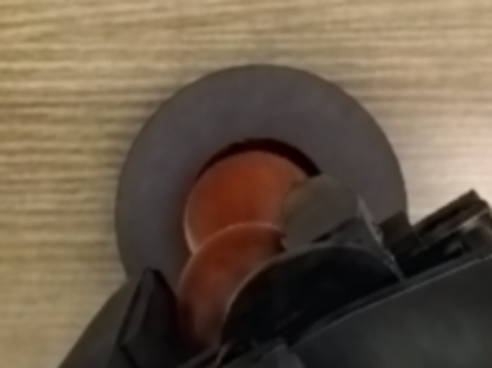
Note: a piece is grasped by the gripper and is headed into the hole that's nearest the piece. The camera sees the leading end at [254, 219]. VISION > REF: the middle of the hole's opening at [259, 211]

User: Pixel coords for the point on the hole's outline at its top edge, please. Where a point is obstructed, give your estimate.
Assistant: [259, 137]

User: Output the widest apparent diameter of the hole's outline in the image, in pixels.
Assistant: 149 px

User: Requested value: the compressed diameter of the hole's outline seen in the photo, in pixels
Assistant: 143 px

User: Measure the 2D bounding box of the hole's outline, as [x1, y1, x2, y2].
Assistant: [188, 137, 331, 286]

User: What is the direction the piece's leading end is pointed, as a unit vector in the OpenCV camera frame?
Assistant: [-0.03, -0.01, 1.00]

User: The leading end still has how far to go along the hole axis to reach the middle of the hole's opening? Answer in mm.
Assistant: Hard to tell when looking along the axis: roughly 0 to 18 mm. A side view would help.

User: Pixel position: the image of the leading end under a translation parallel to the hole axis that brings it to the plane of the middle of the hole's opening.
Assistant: [256, 217]

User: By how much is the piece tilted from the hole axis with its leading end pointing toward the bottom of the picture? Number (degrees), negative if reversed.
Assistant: -12

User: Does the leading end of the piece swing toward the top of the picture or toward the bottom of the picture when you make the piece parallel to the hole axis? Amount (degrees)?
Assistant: Down, 12°

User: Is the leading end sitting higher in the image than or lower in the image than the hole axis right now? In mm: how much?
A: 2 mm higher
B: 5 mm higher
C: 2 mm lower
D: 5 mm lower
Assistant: C

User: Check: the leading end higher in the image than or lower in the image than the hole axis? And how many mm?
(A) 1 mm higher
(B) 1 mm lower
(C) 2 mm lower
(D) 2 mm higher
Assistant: C

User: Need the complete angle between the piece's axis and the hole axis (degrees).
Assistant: 13°
